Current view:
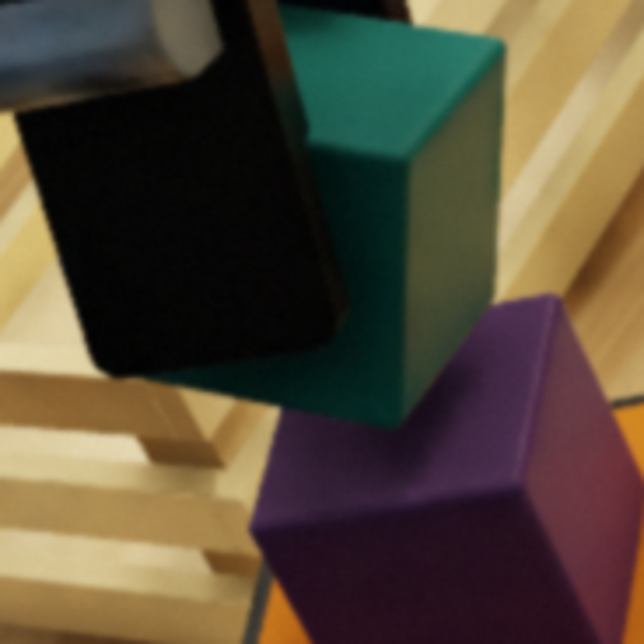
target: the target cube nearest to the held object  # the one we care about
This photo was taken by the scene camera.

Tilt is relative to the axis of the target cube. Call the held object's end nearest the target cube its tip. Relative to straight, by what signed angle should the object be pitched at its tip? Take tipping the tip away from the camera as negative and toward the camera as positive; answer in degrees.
-4°

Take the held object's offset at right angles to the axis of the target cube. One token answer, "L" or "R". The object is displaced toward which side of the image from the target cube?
L

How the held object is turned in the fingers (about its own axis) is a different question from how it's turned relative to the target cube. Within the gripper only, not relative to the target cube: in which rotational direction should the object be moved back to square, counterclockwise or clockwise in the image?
Counterclockwise

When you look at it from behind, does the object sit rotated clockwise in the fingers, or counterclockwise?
clockwise

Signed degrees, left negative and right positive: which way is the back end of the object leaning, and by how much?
+24°

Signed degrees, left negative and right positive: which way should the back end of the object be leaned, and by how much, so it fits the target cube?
-24°

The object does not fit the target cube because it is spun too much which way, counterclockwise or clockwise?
clockwise

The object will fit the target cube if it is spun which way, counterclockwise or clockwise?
counterclockwise
